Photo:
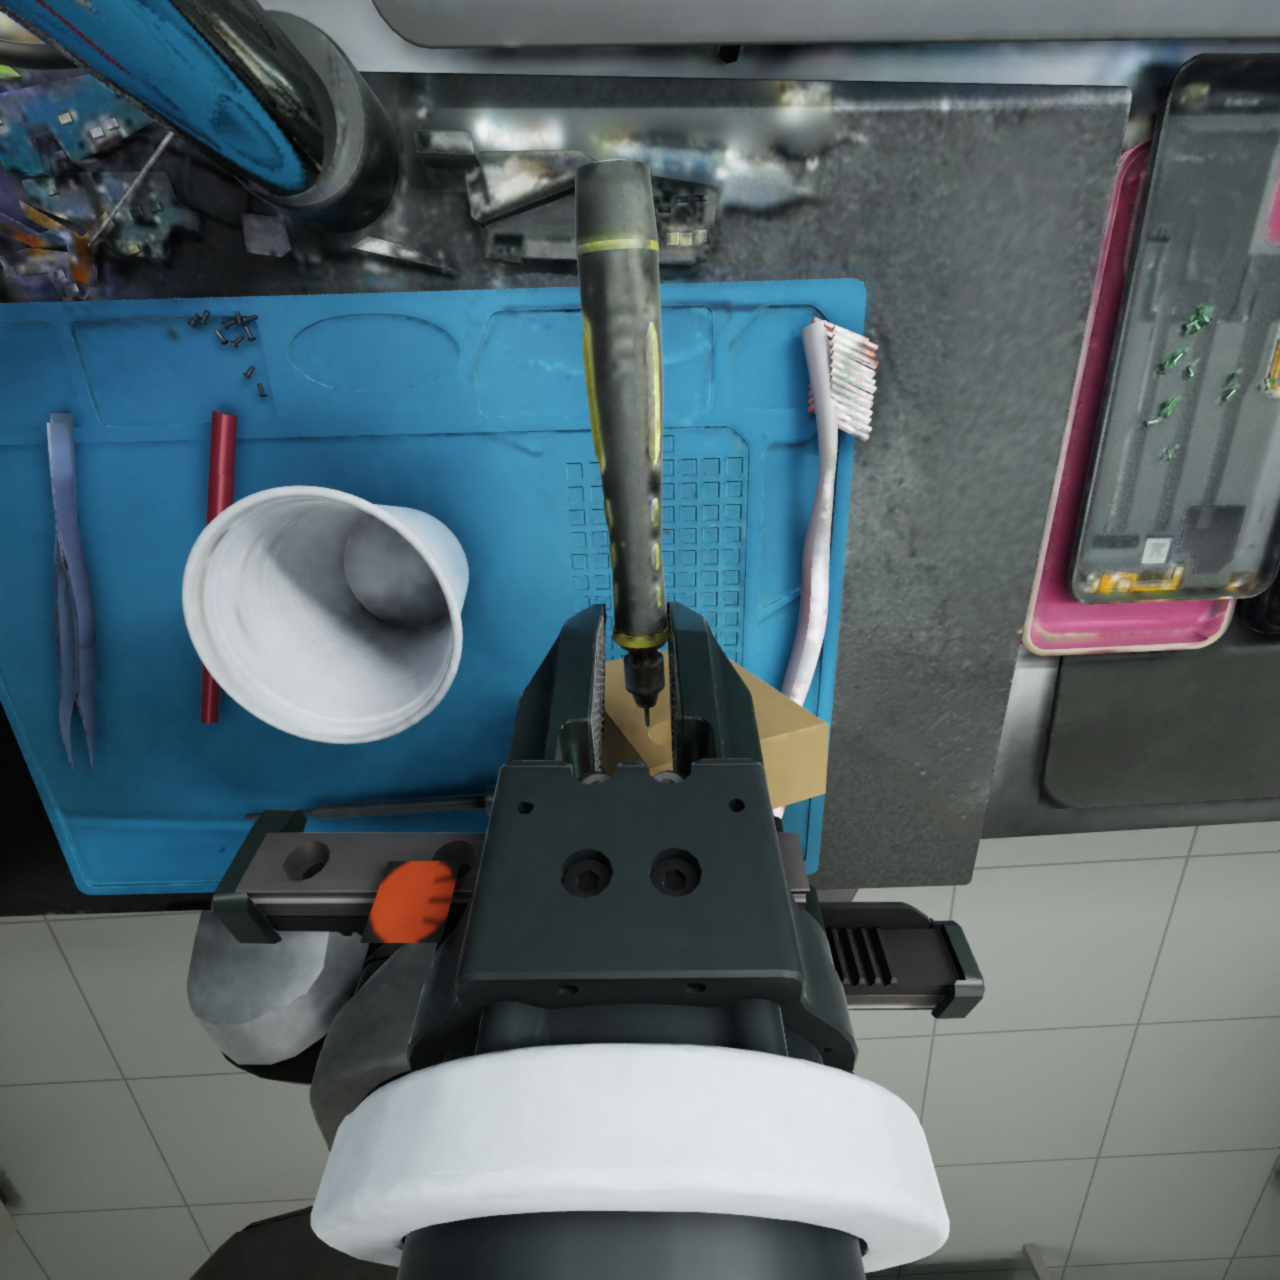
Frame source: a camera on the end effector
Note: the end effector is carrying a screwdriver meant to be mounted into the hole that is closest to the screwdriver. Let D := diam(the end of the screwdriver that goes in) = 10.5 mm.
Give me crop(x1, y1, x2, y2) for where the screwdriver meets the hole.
crop(540, 580, 770, 810)
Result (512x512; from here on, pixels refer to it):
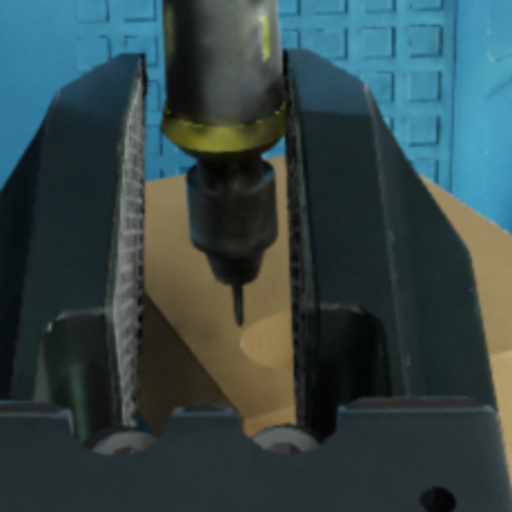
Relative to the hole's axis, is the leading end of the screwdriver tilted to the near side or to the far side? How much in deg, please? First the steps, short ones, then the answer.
Leading end at [239, 325]
30 mm back along its center line: [225, 103]
If it were straight, that would be at [226, 93]
The difference has a component of 9.2 px to the near side
At about 2.73 px/mm, that's 9.2 / 2.73 = 3.4 mm
Its tail end leans asin(3.4 / 30) = 7° that way, so its leading end points to the far side
Final answer: far side, 7°
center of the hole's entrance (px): [302, 339]
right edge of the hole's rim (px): [365, 336]
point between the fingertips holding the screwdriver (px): [227, 64]
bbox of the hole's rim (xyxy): [240, 310, 365, 371]
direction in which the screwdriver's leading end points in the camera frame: [0.06, 0.90, 0.44]
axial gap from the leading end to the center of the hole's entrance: 2.6 mm
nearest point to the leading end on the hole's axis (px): [302, 320]
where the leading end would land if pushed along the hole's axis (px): [241, 343]
